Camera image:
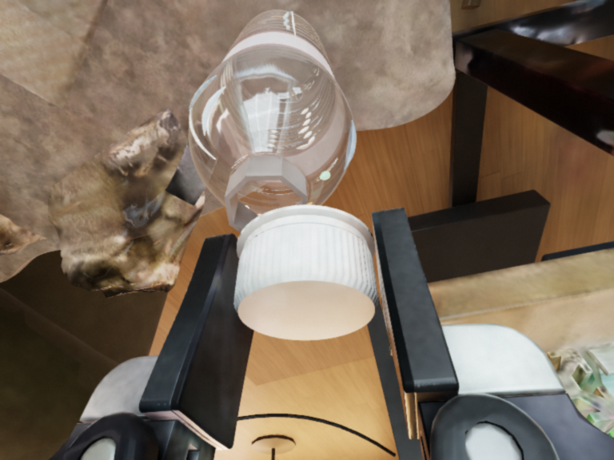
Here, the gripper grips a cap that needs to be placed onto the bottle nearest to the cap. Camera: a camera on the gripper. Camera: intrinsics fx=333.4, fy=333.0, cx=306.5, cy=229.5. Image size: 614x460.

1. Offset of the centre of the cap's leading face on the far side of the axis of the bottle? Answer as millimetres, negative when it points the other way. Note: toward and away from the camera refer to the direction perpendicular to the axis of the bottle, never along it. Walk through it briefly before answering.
Leading end at (305, 250), bottle at (266, 211)
Gap along the axis ≈ 22.1 mm
Pushed straight on, it lands at (302, 197)
Its miss has a component of 14.9 px towards the camera
Scale that way ≈ 2.95 px/mm
Offset = 14.9 / 2.95 = 5.1 mm
=> -5.1
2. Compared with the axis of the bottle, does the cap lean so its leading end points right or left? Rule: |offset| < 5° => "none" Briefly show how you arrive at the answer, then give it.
Leading end at (305, 250)
10 mm back along its center line: (306, 289)
If it were straight, that would be at (307, 283)
The difference has a component of 0.9 px left
At about 4.87 px/mm, that's 0.9 / 4.87 = 0.2 mm
Its rear end leans asin(0.2 / 10) = 1° that way, so its leading end points right
=> none
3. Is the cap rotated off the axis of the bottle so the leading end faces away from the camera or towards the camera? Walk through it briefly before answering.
If it were straight, the cap would be seen about 42° from end-on
It's seen about 54° from end-on
Its rear end leans 54 - 42 = 12° away from the camera, so its leading end points towards the camera
=> Towards
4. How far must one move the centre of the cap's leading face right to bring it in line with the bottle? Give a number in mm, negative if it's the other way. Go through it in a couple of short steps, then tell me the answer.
Leading end at (305, 250), bottle at (266, 211)
Gap along the axis ≈ 22.1 mm
Pushed straight on, it lands at (302, 197)
Its miss has a component of 35.6 px right
Scale that way ≈ 3.56 px/mm
Offset = 35.6 / 3.56 = 10.0 mm
=> -10.0
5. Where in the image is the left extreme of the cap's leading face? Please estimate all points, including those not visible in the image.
(237, 248)
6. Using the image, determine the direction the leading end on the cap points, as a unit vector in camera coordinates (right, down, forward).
[-0.01, -0.78, 0.63]
